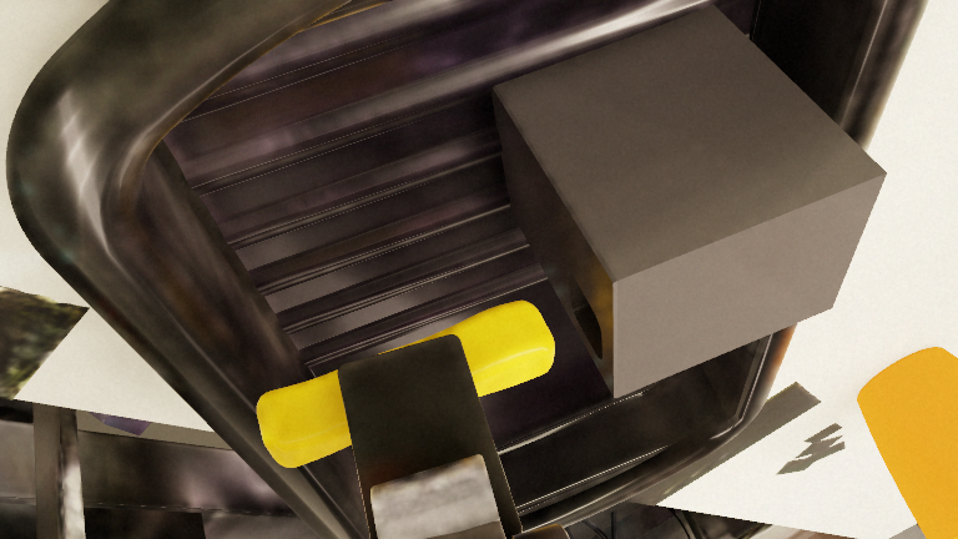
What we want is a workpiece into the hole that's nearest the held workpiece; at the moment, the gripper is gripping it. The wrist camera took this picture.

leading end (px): (547, 331)
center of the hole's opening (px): (585, 316)
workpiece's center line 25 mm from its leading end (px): (419, 380)
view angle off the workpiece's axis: 77.4°
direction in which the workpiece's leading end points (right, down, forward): [0.93, -0.33, 0.16]
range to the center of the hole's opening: 14.7 cm
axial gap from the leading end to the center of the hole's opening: 8.3 mm
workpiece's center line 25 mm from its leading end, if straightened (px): (420, 382)

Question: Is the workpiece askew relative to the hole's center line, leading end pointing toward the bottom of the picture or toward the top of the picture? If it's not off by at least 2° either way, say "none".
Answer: none

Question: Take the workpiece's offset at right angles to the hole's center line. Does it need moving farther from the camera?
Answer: Yes.

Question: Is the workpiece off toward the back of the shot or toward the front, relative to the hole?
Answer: Toward the front

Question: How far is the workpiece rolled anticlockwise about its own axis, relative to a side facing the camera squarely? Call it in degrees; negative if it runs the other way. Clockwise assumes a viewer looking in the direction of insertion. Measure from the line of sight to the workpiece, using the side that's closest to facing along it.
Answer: +25.0

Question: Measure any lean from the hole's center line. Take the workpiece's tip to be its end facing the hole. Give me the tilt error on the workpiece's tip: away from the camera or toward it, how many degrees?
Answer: Away from the camera, 3.7°

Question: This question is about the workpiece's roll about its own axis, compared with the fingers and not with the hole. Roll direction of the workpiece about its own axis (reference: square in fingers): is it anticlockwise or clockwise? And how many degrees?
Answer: clockwise, 6.2°
